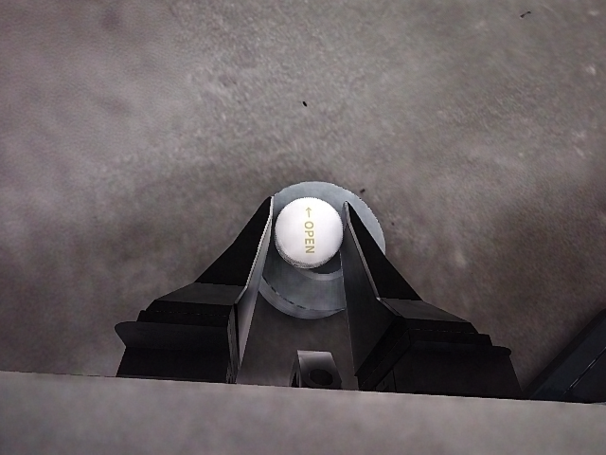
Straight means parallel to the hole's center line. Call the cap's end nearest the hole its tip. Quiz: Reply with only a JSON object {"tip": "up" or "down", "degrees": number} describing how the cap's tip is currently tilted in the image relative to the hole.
{"tip": "up", "degrees": 8}

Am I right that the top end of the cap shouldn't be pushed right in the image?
No

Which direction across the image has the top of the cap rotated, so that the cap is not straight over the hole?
Left

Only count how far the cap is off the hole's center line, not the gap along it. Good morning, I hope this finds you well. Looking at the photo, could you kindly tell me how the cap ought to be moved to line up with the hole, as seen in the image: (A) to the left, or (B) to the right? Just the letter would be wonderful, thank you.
B
